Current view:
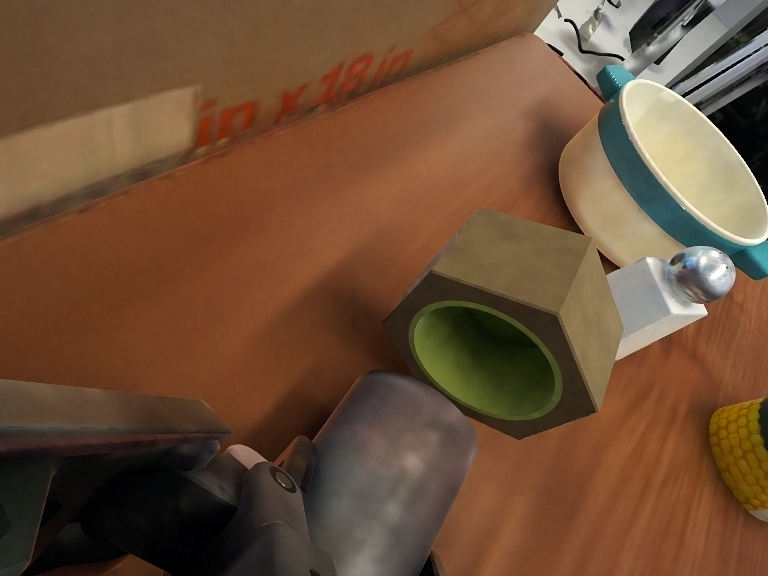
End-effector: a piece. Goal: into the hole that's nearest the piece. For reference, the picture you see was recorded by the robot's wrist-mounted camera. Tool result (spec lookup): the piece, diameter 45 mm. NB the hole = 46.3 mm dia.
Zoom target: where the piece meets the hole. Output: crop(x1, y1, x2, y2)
crop(280, 146, 710, 576)
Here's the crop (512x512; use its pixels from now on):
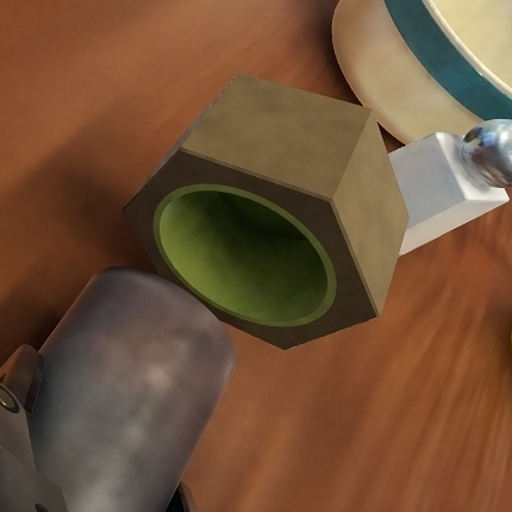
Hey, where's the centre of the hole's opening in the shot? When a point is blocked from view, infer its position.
(237, 259)
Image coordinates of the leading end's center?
(159, 326)
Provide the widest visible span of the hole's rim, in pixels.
183 px
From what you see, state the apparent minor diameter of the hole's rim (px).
108 px
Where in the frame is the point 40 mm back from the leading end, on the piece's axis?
(77, 461)
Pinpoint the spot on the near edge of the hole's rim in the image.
(270, 208)
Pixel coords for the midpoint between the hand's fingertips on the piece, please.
(78, 447)
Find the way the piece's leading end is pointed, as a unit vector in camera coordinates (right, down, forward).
[0.51, -0.59, 0.62]
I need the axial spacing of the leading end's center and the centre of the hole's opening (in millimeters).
18.4 mm
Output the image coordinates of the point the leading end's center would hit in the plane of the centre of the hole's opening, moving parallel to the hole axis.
(188, 277)
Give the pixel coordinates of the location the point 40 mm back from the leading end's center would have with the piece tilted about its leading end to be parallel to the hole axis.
(76, 461)
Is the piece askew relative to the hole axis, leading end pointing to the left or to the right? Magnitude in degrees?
0°
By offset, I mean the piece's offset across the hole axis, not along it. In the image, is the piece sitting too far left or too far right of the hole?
Left
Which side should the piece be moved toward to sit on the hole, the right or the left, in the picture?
right
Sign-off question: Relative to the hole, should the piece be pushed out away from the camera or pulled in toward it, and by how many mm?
In toward the camera, 19.2 mm
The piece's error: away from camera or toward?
Away from the camera.
